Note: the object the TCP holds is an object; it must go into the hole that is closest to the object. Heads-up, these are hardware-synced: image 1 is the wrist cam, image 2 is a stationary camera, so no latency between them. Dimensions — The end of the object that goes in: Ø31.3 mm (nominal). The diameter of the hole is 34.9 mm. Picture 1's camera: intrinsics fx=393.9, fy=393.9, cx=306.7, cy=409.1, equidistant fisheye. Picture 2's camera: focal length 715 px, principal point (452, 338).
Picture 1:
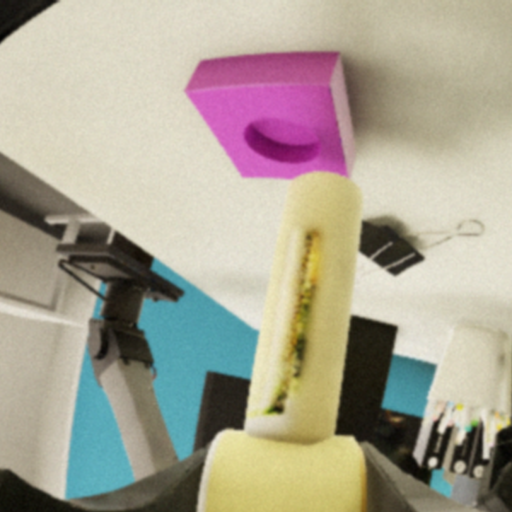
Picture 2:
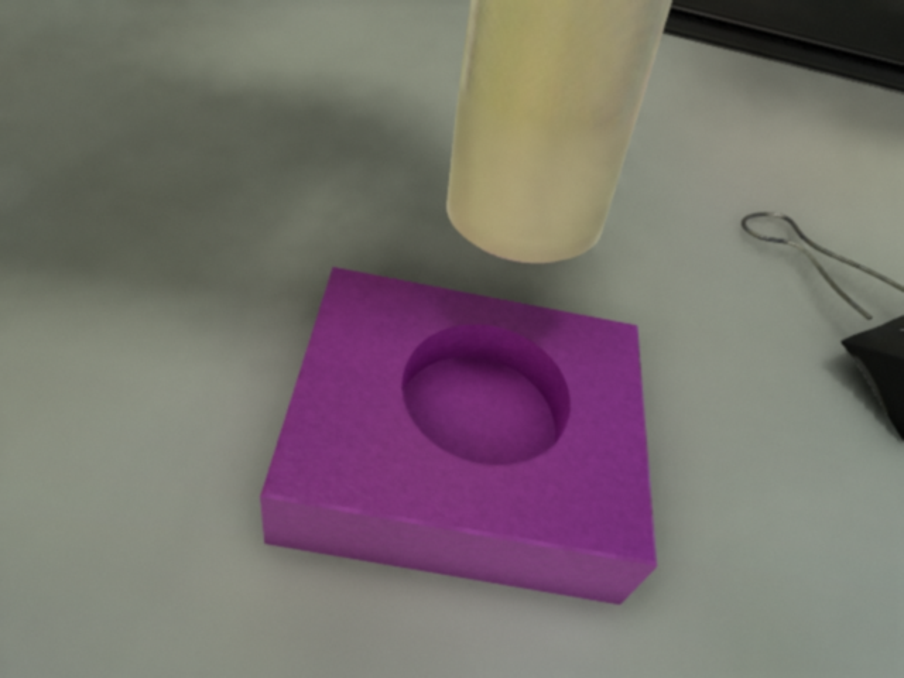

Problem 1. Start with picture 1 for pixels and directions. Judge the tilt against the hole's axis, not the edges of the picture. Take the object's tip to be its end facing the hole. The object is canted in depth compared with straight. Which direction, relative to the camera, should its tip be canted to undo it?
Toward the camera

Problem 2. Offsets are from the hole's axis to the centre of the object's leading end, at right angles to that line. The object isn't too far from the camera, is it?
No, it isn't.

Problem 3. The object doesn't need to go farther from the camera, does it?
Yes, it does.

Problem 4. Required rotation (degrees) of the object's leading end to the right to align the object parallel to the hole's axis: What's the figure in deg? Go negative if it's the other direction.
6
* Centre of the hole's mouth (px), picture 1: (282, 142)
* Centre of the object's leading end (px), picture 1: (324, 190)
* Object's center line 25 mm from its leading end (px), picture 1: (319, 242)
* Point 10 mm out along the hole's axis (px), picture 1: (276, 159)
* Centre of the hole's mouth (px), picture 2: (487, 389)
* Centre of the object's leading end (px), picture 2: (522, 224)
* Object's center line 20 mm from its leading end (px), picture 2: (541, 132)
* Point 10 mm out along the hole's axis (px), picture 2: (497, 359)
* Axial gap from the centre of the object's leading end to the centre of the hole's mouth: 24.1 mm
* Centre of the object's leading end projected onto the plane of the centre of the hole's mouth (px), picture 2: (497, 305)
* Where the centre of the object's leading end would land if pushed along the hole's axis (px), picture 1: (335, 145)

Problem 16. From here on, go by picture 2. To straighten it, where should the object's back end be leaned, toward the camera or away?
It should be leaned toward the camera.

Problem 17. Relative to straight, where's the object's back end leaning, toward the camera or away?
It's leaning away from the camera.
